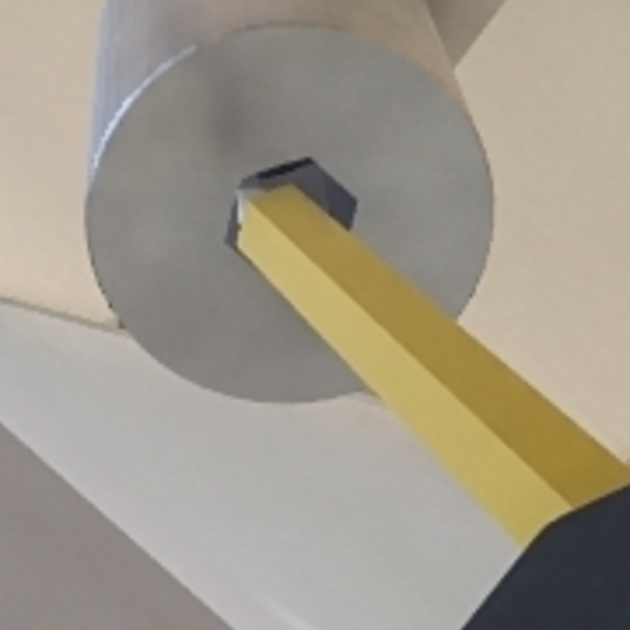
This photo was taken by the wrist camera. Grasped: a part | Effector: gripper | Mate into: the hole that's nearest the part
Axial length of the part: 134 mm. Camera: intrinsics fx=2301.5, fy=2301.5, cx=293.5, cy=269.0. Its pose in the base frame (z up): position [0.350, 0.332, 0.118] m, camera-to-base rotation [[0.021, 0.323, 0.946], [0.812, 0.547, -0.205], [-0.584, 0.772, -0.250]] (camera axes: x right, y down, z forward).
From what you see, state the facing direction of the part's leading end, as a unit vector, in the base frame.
[0.82, -0.50, -0.28]
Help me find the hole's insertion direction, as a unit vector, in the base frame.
[0.75, -0.44, -0.49]
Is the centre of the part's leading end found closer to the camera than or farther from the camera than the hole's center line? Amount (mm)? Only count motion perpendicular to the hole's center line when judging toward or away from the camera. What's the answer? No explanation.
Closer, 4.5 mm
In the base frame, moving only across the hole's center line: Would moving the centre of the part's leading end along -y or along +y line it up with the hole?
+y
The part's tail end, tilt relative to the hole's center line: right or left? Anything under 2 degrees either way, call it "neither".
Right
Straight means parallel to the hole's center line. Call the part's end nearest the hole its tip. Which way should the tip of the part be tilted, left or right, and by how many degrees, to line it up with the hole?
Right, 11 degrees
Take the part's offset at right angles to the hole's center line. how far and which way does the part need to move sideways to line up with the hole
4.1 mm right
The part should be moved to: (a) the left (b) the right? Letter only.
b
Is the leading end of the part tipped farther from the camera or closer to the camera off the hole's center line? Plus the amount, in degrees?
Farther, 8 degrees
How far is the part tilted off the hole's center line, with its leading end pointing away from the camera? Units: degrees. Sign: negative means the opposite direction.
8
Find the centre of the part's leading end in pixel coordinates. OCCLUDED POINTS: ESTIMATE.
(241, 192)
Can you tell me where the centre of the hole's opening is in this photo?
(291, 221)
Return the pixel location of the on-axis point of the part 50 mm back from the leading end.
(387, 330)
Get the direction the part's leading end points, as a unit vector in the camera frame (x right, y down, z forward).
[-0.22, -0.22, 0.95]
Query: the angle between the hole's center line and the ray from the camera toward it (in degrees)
21 degrees
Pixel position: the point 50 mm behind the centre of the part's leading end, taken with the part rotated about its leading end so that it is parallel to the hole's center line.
(268, 444)
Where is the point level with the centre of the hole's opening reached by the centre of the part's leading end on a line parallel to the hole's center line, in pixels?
(240, 181)
